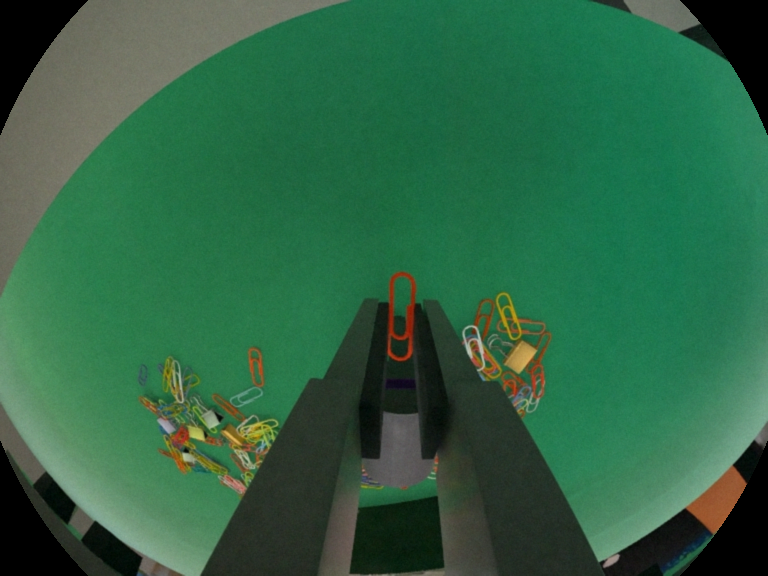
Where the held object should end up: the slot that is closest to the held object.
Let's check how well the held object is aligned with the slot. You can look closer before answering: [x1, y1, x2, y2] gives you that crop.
[310, 250, 500, 440]
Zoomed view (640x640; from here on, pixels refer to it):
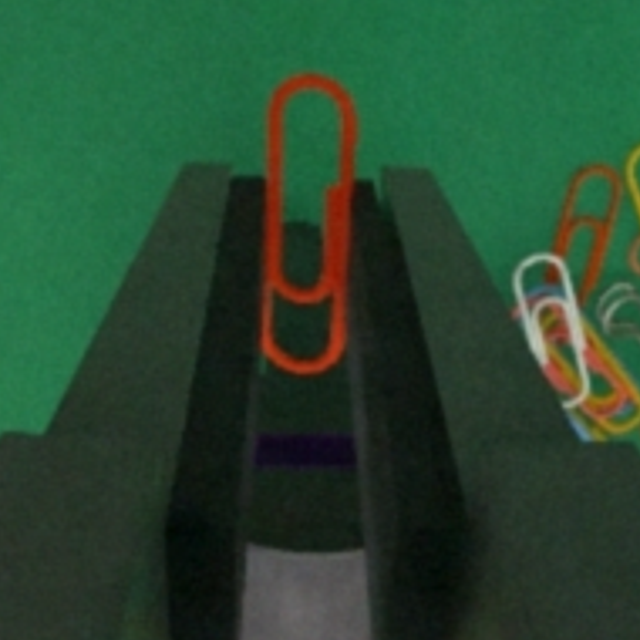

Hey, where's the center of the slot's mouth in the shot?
[312, 450]

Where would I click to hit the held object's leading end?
[299, 372]

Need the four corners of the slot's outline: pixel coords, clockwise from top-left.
[253, 436], [370, 437], [374, 464], [252, 464]

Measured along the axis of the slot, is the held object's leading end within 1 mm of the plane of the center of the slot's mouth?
no

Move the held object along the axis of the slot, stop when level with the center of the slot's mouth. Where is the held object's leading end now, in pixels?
[296, 449]

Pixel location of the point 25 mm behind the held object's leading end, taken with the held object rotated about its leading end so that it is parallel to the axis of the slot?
[307, 105]

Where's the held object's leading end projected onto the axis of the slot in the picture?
[316, 374]

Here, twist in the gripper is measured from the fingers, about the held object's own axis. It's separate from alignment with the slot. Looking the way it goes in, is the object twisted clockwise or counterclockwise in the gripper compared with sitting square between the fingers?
It's twisted clockwise in the gripper.

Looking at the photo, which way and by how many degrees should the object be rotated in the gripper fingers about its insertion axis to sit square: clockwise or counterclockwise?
counterclockwise, 14°

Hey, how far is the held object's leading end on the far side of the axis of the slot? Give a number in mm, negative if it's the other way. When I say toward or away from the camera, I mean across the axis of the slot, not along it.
0

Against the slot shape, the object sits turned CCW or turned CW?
CW

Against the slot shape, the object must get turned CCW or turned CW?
CCW
